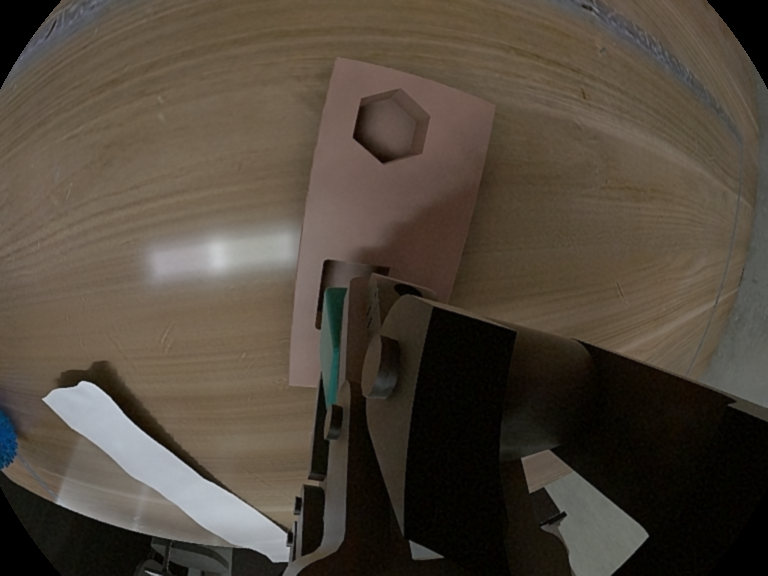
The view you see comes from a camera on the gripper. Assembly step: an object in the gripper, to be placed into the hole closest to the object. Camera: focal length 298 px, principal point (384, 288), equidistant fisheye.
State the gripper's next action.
Tilt the object's rear end 12° toward the viewer, pivoting on its leading end. Turn it 3° clockwise, as seen from its rear end. Then push it straight in.

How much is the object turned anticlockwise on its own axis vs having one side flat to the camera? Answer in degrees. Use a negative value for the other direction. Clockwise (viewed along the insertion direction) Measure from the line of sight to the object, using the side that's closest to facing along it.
-21
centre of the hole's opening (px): (357, 299)
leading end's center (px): (363, 321)
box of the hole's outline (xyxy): [314, 258, 402, 335]
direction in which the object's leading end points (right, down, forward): [-0.24, -0.55, 0.80]
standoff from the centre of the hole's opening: 16 mm
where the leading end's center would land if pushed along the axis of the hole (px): (357, 300)
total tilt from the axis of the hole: 12°
